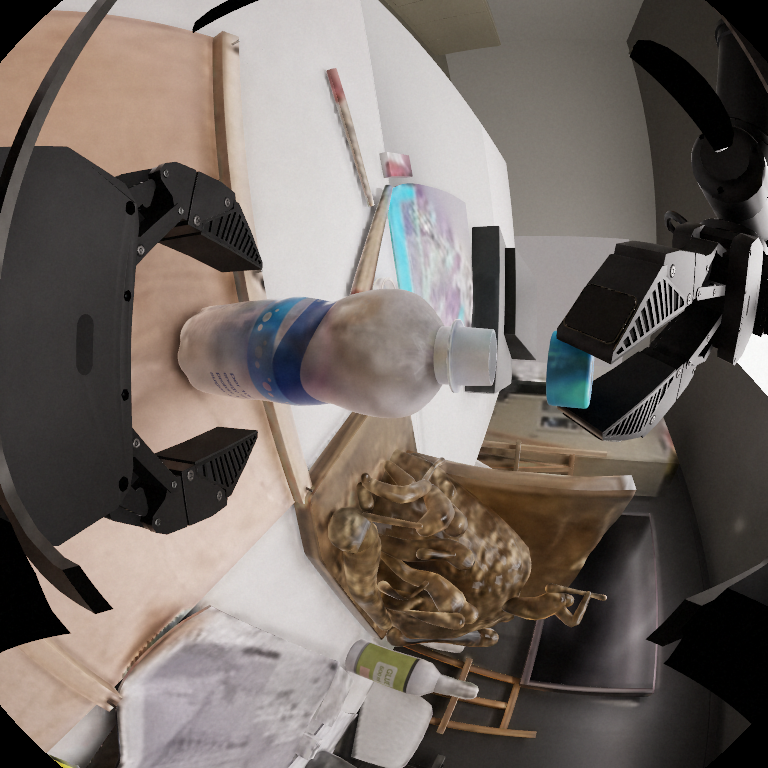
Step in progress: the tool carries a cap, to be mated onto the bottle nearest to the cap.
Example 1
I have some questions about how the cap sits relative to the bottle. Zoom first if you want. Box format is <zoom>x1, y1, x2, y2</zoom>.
<zoom>440, 280, 610, 450</zoom>
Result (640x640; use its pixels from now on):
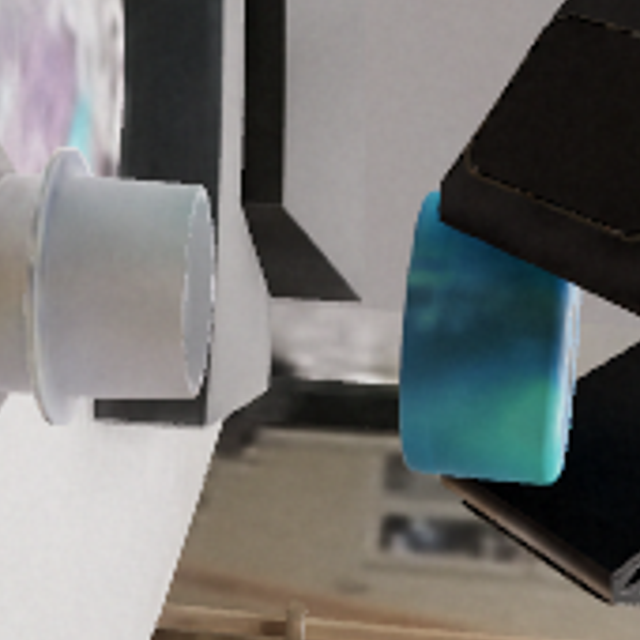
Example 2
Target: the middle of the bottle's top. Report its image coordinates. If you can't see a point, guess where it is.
(199, 292)
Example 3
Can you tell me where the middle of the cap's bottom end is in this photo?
(424, 331)
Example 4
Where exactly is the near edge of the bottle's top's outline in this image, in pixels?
(182, 290)
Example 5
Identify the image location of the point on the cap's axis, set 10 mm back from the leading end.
(511, 339)
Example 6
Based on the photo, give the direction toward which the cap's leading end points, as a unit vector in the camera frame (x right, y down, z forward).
[-0.80, -0.10, 0.59]
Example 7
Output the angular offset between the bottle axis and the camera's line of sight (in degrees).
82°
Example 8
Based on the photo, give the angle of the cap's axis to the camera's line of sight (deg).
81°
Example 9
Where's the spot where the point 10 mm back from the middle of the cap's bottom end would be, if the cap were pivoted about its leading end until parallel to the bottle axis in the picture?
(511, 336)
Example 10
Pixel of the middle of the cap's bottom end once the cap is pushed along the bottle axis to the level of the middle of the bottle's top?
(193, 317)
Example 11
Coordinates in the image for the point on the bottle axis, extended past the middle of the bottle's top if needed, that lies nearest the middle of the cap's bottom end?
(424, 304)
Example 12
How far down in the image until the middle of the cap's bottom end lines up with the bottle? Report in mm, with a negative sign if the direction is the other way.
-3
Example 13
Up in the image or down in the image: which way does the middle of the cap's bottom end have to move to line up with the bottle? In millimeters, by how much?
up, 3 mm
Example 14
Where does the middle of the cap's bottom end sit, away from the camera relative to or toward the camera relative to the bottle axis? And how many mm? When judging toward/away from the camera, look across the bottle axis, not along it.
Hard to tell from this view: somewhere between 15 mm toward and 2 mm toward. A closer look or another angle would help.
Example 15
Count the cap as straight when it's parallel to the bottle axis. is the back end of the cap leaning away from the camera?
no
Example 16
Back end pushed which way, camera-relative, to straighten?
Away from the camera.
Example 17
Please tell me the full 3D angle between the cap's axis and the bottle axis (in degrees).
11°
